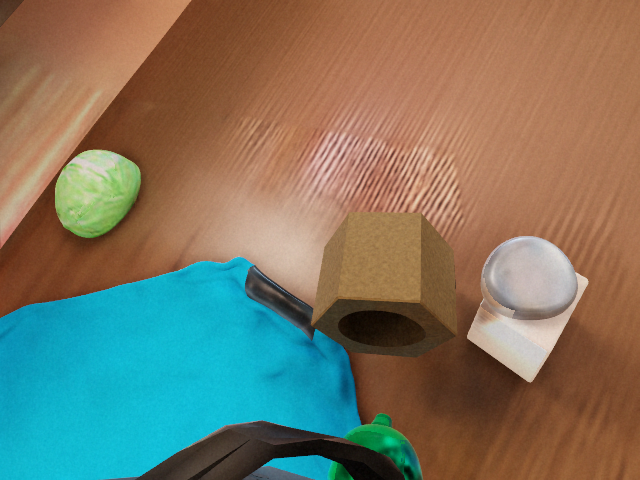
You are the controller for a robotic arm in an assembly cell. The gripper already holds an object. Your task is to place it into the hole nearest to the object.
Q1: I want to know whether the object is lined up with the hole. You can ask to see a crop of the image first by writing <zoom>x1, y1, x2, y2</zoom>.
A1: <zoom>260, 240, 500, 480</zoom>
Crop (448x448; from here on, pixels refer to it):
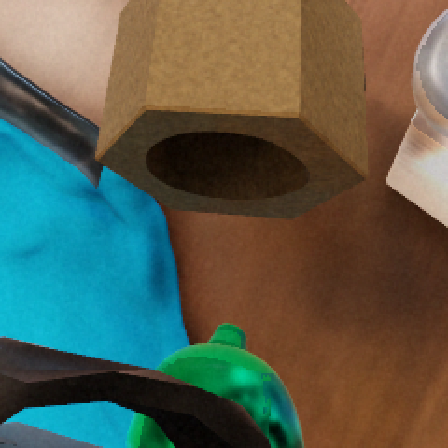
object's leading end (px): (231,325)
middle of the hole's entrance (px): (226,169)
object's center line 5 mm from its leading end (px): (227,357)
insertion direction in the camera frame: [0.15, -0.80, 0.58]
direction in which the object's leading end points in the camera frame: [0.19, -0.82, 0.54]
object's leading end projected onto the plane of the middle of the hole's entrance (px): (239,181)
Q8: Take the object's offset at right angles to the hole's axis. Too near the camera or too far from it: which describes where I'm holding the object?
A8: Too far from it.
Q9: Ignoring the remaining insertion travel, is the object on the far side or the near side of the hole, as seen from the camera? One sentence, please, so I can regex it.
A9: It is on the far side.
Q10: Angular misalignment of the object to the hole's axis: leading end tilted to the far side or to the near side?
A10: near side
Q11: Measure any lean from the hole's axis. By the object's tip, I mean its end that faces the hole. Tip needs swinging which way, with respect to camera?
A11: Away from the camera.
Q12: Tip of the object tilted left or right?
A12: Right
